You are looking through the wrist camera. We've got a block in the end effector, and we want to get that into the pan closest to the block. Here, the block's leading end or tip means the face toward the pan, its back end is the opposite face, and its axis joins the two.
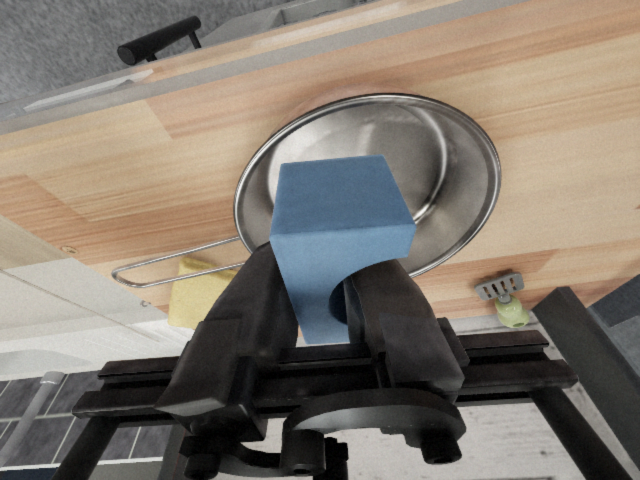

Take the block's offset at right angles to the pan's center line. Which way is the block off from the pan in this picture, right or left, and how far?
Left, 11 mm

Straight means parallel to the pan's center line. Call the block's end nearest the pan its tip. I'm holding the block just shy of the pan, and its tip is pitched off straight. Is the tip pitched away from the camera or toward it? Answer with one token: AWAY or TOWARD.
AWAY

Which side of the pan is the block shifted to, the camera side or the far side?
The camera side, 6 mm.
